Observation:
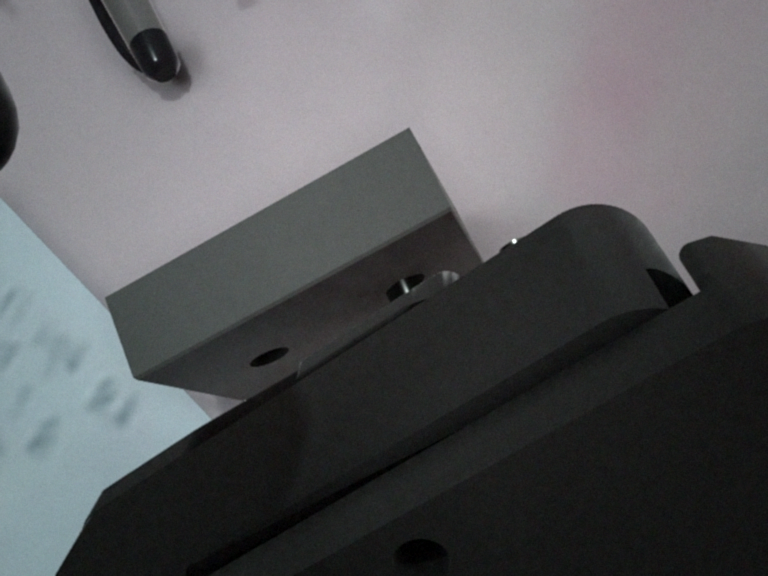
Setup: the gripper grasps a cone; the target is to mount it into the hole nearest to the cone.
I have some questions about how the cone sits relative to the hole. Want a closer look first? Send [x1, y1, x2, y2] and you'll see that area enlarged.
[360, 240, 460, 340]
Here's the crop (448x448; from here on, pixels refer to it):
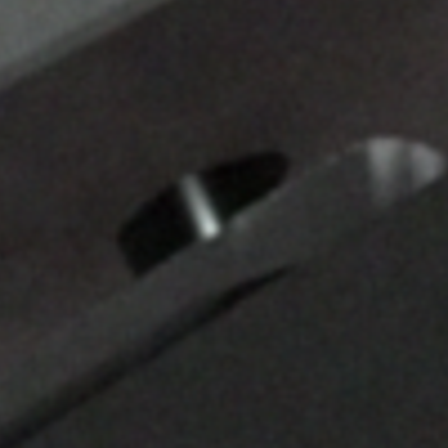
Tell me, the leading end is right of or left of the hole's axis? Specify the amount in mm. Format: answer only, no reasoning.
left, 0.3 mm
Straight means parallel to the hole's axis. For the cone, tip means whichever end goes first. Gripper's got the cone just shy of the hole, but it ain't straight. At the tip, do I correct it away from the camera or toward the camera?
Toward
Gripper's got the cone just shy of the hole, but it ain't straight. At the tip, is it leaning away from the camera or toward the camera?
Away
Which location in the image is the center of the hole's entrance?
(203, 202)
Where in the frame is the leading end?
(196, 205)
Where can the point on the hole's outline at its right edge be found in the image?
(291, 159)
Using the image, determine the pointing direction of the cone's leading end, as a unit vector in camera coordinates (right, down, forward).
[-0.40, -0.82, 0.41]
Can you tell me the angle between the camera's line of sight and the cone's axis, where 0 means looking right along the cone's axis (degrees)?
66.3 degrees
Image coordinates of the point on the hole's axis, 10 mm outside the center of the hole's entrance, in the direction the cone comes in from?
(297, 395)
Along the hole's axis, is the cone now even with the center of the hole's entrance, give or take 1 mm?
yes
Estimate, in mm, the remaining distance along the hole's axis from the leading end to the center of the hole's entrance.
0.5 mm
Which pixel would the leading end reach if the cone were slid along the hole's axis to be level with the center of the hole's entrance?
(192, 196)
